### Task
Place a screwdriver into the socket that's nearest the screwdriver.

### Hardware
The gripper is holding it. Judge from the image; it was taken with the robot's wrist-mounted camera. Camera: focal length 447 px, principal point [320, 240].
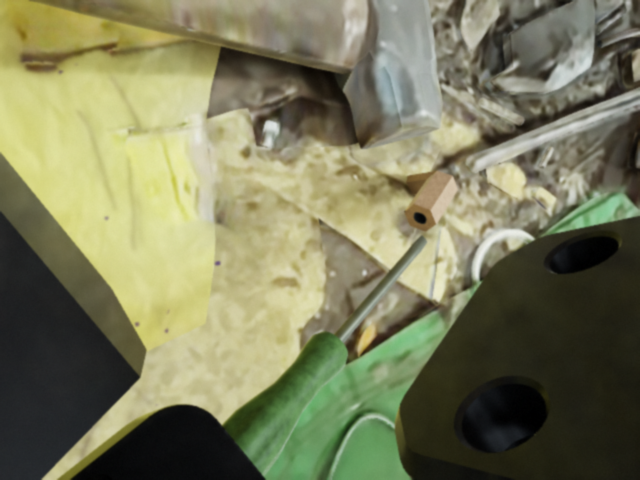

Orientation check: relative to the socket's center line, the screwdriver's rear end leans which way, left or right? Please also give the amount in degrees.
Left, 6 deg
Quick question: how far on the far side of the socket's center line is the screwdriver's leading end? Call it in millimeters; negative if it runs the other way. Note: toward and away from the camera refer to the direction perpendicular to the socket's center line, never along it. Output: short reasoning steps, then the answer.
Leading end at [424, 238], socket at [420, 218]
Gap along the axis ≈ 9.5 mm
Pushed straight in, it lands at [432, 226]
Its miss has a component of 0.7 px farther from the camera
Scale that way ≈ 1.52 px/mm
Offset = 0.7 / 1.52 = 0.5 mm
Final answer: +0.5
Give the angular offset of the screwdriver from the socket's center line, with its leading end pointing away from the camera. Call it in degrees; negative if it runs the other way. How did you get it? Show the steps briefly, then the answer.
Leading end at [424, 238]
50 mm back along its center line: [366, 306]
If it were straight, that would be at [376, 316]
The difference has a component of 1.7 px closer to the camera
At about 1.36 px/mm, that's 1.7 / 1.36 = 1.2 mm
Its rear end leans asin(1.2 / 50) = 1° that way, so its leading end points farther from the camera
Final answer: +1
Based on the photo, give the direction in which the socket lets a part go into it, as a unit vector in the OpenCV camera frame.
[0.52, -0.62, 0.59]
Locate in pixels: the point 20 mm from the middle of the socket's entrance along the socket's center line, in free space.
[402, 244]
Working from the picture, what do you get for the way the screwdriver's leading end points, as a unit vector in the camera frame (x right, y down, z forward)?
[0.60, -0.54, 0.59]
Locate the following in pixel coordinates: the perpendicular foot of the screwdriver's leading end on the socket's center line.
[412, 230]
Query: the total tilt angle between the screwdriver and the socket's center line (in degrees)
6 deg
